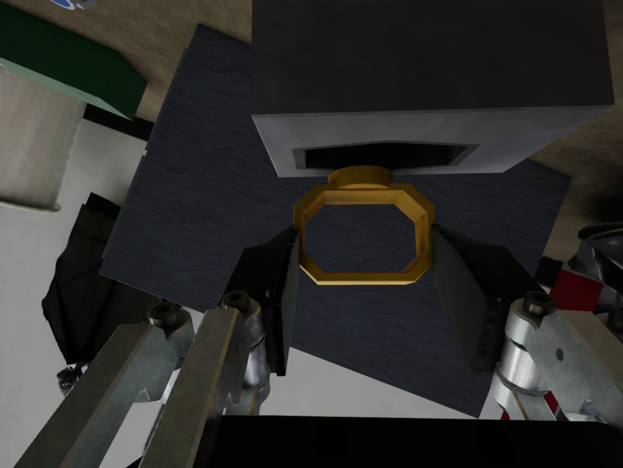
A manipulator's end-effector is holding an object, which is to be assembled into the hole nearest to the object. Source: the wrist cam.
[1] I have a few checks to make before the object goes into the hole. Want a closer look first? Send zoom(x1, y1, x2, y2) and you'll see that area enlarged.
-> zoom(250, 80, 560, 390)
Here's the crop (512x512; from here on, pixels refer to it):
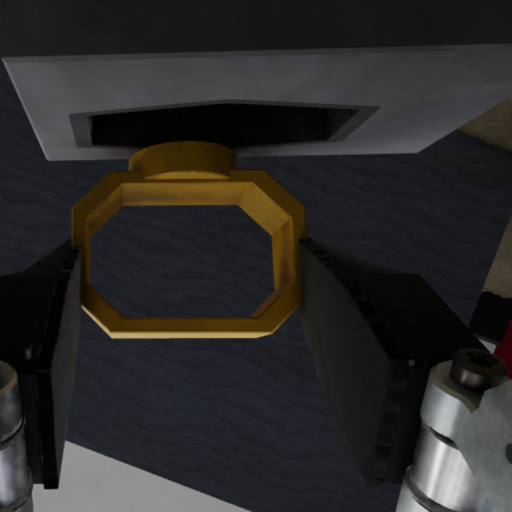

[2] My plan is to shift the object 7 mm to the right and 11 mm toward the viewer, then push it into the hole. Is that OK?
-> No. Swing the object's rear end 4° away from the viewer, pivoting on its leading end. Then make that move, and guide it straight in.
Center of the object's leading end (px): [182, 160]
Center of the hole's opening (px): [215, 128]
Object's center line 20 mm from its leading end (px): [184, 247]
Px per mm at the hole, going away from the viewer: 1.6
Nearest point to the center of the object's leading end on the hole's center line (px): [215, 144]
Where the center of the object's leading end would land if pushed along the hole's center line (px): [181, 146]
